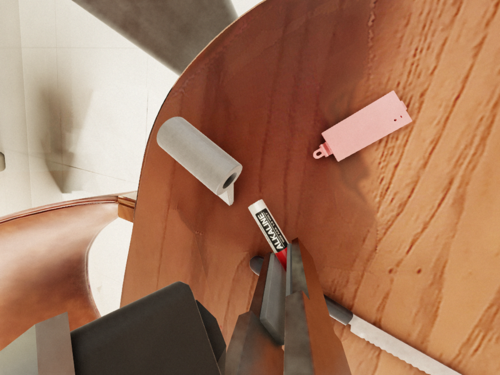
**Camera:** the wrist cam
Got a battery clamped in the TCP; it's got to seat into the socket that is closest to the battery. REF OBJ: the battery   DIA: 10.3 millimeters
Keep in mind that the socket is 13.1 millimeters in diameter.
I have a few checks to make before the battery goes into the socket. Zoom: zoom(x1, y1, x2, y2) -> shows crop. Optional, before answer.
zoom(190, 140, 330, 280)
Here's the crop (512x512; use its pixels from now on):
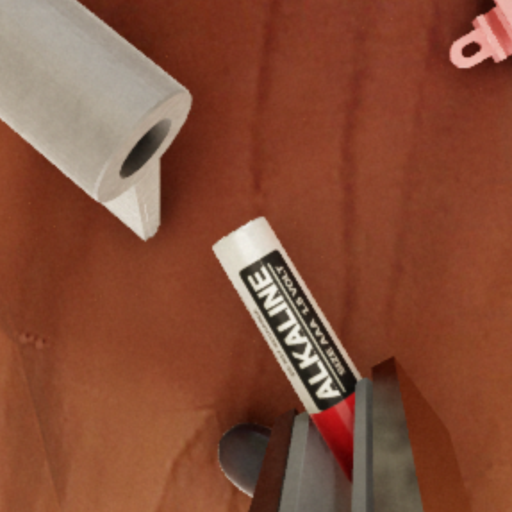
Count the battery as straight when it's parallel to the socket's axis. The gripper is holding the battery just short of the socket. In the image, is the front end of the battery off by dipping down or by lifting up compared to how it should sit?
up
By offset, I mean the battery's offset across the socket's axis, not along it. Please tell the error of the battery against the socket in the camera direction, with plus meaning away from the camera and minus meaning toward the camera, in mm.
+2.9 mm
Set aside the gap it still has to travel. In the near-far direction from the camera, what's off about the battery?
It's too far from the camera.
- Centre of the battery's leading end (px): [237, 230]
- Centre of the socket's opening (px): [146, 148]
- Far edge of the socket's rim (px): [153, 154]
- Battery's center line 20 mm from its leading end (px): [299, 335]
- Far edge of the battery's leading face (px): [238, 231]
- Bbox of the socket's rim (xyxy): [119, 117, 171, 178]
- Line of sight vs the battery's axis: 86°
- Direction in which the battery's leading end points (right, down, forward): [-0.51, -0.85, 0.15]
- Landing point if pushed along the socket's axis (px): [146, 154]
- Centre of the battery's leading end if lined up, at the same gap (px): [239, 226]
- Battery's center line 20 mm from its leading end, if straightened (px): [330, 308]
